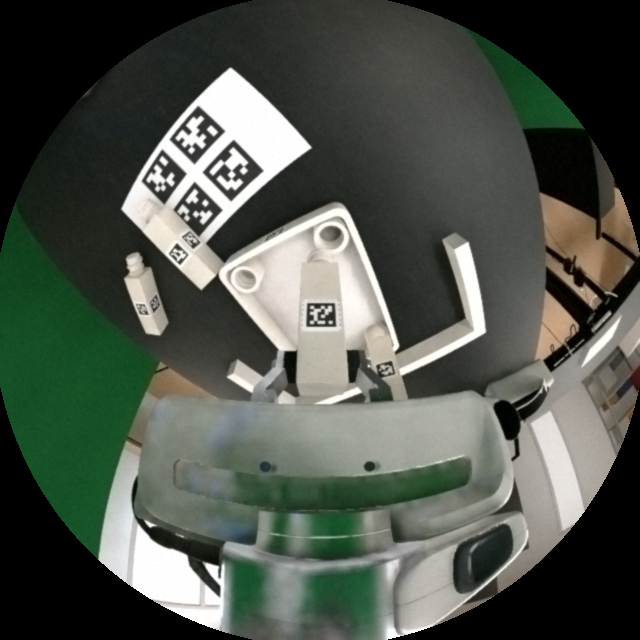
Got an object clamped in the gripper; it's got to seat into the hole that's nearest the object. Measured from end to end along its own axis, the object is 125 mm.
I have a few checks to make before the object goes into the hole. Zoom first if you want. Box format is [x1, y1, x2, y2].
[270, 190, 410, 330]
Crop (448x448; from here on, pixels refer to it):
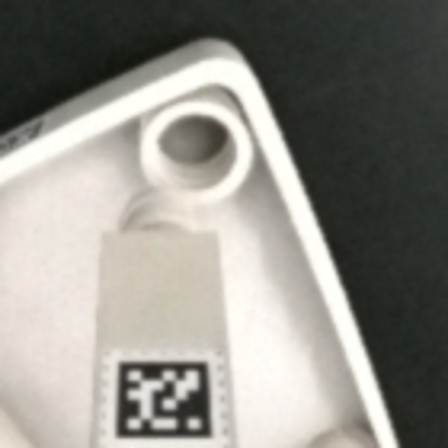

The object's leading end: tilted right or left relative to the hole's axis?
right

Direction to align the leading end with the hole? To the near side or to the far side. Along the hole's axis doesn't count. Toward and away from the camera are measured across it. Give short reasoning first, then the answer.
Leading end at (158, 211), hole at (195, 152)
Gap along the axis ≈ 4.8 mm
Pushed straight in, it lands at (158, 204)
Its miss has a component of 48.4 px to the far side
Scale that way ≈ 3.1 px/mm
Offset = 48.4 / 3.1 = 15.6 mm
So: near side

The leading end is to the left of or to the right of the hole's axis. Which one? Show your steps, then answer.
Leading end at (158, 211), hole at (195, 152)
Gap along the axis ≈ 4.8 mm
Pushed straight in, it lands at (158, 204)
Its miss has a component of 41.8 px left
Scale that way ≈ 3.38 px/mm
Offset = 41.8 / 3.38 = 12.4 mm
So: left

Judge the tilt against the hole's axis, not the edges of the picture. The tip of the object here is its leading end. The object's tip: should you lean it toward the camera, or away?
away

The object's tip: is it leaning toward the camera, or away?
toward

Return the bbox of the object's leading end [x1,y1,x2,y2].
[124, 184, 192, 236]

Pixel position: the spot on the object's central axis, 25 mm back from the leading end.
(159, 270)

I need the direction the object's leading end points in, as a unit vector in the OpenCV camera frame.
[-0.01, -0.83, 0.55]

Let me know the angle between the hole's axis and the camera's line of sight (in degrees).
20 deg

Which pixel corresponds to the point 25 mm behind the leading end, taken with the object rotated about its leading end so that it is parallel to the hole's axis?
(160, 248)

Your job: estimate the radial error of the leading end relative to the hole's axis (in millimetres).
19.9 mm
